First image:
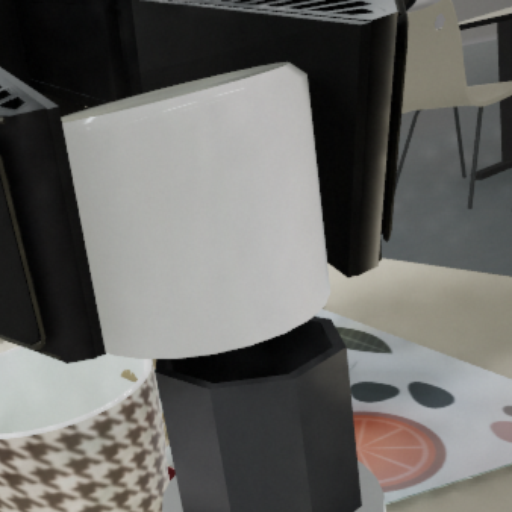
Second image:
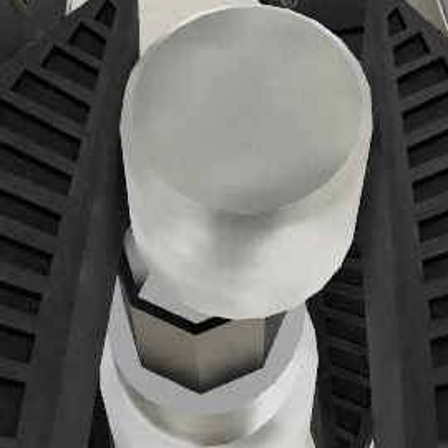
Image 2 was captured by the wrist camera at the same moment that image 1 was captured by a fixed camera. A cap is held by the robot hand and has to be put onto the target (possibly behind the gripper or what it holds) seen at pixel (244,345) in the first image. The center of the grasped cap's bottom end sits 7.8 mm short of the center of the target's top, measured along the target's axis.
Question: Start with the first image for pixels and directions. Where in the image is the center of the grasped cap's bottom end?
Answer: (199,305)
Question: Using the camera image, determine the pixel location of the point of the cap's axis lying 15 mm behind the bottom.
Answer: (178,187)
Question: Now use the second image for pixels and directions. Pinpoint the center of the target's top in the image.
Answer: (202,240)
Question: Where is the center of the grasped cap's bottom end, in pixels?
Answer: (244,203)
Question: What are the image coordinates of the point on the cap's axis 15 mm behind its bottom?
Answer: (246,147)
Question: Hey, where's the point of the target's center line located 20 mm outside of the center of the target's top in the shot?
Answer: (198,171)
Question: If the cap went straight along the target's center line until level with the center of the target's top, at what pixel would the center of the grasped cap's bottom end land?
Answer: (244,228)
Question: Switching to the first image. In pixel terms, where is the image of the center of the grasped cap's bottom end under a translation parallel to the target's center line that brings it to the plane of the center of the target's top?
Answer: (209,361)
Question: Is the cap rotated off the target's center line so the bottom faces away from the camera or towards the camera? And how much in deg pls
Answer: 1 deg away
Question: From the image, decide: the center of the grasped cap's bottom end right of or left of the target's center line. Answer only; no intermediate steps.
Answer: left
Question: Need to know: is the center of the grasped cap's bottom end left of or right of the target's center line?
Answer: left
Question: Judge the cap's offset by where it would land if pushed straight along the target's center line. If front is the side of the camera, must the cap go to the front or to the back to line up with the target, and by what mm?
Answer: To the back, 4 mm.
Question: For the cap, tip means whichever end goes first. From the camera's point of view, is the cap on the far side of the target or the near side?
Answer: The near side
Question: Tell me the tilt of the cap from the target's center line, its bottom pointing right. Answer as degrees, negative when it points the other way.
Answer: 0
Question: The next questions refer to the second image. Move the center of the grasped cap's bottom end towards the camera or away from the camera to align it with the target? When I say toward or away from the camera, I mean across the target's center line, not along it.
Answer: towards
